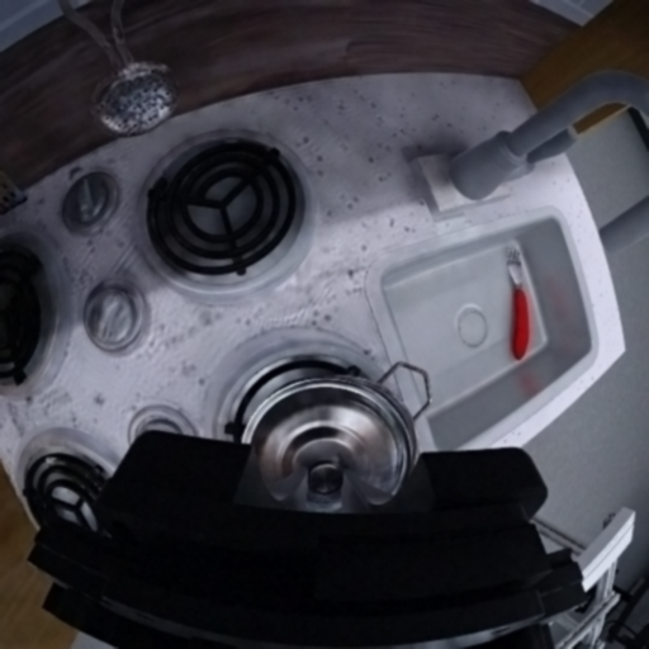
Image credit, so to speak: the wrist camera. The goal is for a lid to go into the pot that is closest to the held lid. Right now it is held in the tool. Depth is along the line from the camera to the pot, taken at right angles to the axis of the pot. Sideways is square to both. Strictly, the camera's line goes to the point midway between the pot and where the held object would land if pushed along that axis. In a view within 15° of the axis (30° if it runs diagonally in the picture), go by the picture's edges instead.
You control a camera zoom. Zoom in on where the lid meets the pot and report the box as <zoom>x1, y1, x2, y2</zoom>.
<zoom>170, 310, 480, 620</zoom>
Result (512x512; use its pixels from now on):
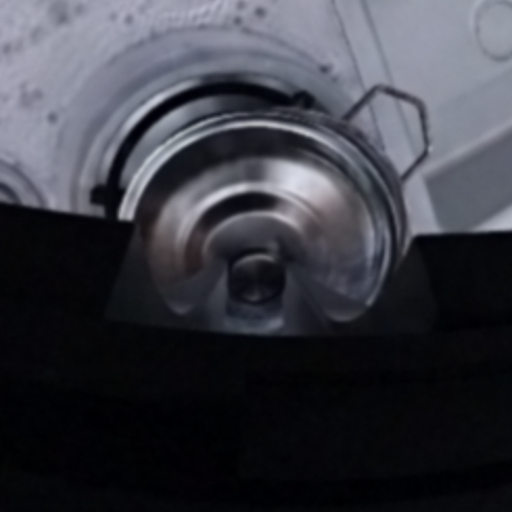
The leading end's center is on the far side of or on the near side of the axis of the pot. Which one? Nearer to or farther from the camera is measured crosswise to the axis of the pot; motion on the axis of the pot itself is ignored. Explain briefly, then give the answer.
Leading end at (257, 250), pot at (280, 249)
Gap along the axis ≈ 11.7 mm
Pushed straight in, it lands at (250, 238)
Its miss has a component of 24.8 px to the near side
Scale that way ≈ 2.61 px/mm
Offset = 24.8 / 2.61 = 9.5 mm
Answer: near side
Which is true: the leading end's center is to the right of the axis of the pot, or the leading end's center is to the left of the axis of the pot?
left
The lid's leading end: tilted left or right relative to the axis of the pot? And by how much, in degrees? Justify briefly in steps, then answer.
Leading end at (257, 250)
20 mm back along its center line: (256, 276)
If it were straight, that would be at (270, 276)
The difference has a component of 12.7 px left
At about 3.5 px/mm, that's 12.7 / 3.5 = 3.6 mm
Its tail end leans asin(3.6 / 20) = 10° that way, so its leading end points right
Answer: right, 10 deg
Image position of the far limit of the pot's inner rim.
(336, 343)
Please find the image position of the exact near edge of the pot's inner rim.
(214, 132)
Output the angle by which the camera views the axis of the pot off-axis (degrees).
26 deg
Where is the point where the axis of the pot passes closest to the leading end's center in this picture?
(288, 262)
